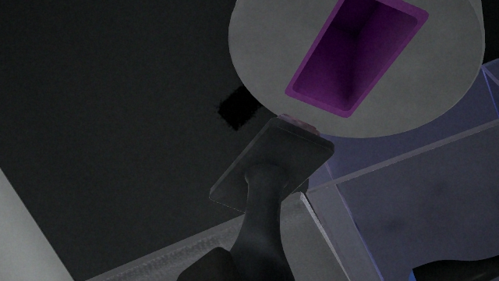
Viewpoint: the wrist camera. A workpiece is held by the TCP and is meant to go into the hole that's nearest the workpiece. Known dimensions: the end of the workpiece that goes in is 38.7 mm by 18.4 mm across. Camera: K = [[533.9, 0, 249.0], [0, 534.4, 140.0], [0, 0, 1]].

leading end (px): (269, 153)
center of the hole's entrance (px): (349, 58)
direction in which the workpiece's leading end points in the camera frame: [0.12, -0.75, 0.65]
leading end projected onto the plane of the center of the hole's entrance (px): (283, 93)
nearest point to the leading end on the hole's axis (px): (341, 121)
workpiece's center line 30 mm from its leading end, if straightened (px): (247, 248)
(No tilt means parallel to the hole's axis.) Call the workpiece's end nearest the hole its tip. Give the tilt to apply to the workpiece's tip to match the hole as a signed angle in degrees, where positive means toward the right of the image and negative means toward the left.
+5°
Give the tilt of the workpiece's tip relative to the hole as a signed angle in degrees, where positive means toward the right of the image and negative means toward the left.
-5°
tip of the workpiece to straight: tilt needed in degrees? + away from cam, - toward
-2°
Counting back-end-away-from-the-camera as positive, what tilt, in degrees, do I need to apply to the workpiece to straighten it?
2 degrees
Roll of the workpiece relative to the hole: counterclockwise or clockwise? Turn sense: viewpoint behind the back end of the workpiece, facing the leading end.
clockwise
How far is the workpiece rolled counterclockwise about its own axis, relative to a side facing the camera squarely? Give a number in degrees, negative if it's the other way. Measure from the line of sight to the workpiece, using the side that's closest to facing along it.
-25
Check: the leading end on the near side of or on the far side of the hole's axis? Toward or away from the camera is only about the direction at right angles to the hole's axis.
far side
